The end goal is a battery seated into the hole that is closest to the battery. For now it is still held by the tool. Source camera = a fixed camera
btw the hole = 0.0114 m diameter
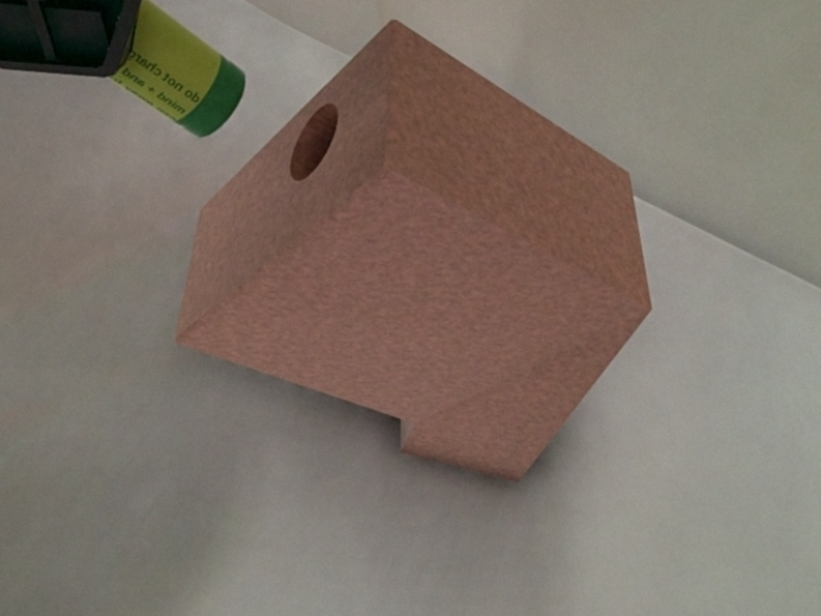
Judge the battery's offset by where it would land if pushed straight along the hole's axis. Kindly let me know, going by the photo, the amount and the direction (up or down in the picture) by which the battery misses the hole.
Down, 1.4 mm
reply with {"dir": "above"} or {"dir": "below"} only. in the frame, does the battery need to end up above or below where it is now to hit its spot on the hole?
{"dir": "above"}
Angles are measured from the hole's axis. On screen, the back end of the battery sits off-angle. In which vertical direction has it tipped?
Up
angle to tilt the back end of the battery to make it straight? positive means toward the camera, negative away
-6°
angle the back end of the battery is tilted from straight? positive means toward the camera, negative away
+6°
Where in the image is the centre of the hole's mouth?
(313, 141)
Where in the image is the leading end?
(228, 109)
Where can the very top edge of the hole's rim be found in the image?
(332, 103)
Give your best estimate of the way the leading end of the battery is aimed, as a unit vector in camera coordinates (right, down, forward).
[0.64, 0.45, 0.62]
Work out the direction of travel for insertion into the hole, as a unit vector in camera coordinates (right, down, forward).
[0.77, 0.36, 0.53]
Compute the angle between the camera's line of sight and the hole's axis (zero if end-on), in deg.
69
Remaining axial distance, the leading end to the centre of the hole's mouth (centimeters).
1.17 cm
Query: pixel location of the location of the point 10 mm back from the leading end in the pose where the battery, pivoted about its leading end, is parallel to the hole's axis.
(154, 71)
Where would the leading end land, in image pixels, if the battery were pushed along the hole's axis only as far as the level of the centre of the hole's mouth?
(305, 150)
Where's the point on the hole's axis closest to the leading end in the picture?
(235, 101)
